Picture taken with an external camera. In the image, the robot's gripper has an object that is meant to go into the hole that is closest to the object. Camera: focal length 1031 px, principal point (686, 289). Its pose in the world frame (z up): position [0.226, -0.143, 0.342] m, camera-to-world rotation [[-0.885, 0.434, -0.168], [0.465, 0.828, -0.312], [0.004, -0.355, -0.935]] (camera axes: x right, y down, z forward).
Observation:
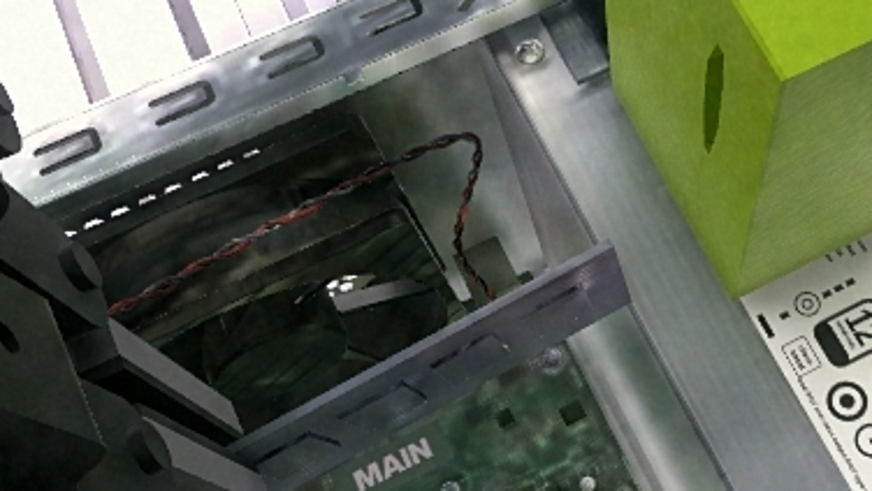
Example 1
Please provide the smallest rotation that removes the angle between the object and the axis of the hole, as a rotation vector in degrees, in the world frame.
[0, -5, -1]
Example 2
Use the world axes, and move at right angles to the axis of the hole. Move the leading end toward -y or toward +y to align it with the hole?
-y
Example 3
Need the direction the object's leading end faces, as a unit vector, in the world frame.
[-1.00, -0.02, 0.08]
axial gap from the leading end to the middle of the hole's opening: 21 mm
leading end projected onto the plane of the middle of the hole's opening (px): (747, 212)
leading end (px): (622, 273)
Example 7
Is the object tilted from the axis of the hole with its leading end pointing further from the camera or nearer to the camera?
nearer
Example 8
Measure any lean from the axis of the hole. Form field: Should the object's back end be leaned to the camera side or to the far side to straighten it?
The back end should be leaned 4° to the camera side.
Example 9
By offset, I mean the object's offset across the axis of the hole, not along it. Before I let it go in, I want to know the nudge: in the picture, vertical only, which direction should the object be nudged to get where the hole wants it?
Up
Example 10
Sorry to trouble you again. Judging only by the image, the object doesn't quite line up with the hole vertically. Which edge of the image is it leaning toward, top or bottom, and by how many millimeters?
Bottom, 16 mm
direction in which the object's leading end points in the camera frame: [0.87, -0.48, 0.10]
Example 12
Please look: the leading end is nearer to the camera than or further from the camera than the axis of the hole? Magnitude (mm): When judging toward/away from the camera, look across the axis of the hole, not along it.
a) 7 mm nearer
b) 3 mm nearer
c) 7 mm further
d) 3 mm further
c
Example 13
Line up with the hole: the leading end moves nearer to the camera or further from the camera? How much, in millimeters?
nearer, 7 mm
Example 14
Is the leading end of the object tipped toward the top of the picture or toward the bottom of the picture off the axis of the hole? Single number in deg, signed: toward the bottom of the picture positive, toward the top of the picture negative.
-3
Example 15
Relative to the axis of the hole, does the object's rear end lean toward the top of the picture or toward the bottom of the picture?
down
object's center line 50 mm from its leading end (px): (305, 445)
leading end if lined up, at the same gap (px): (577, 164)
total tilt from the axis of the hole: 5°
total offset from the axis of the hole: 18 mm
